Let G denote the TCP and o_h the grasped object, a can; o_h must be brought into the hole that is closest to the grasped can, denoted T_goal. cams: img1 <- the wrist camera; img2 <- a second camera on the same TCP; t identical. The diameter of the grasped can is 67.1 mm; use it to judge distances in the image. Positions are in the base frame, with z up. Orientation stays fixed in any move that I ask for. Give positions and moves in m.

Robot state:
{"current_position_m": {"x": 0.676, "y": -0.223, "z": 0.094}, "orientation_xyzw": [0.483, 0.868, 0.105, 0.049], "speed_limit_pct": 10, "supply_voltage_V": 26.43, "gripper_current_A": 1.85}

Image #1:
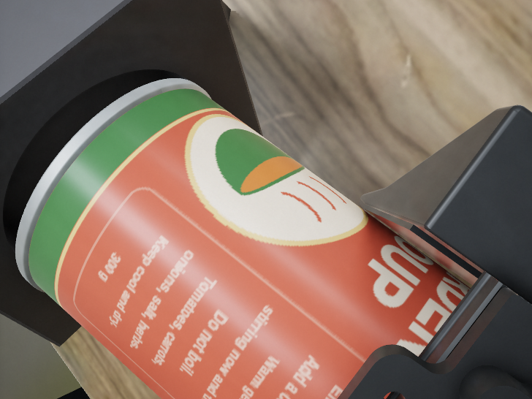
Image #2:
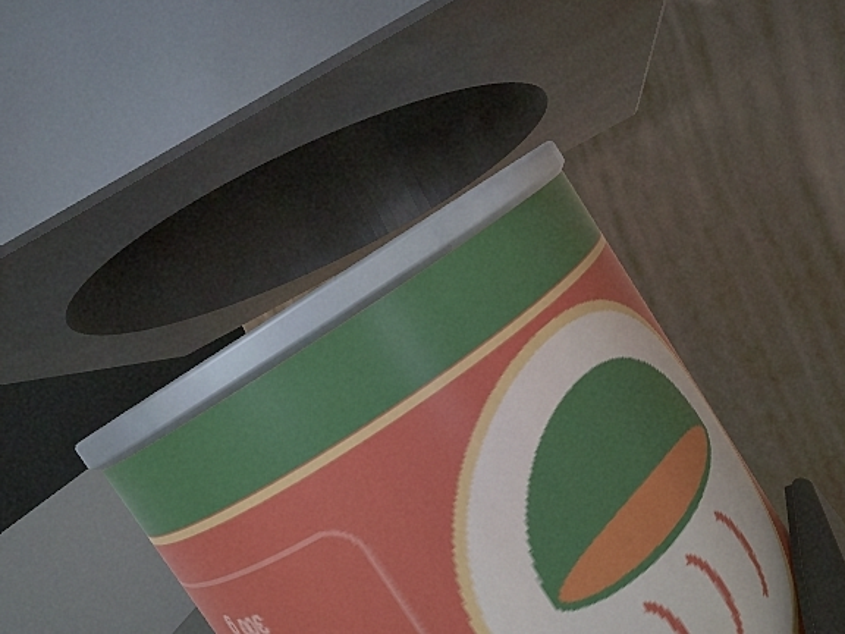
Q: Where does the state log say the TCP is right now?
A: {"x": 0.676, "y": -0.223, "z": 0.094}
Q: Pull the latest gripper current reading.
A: 1.85 A
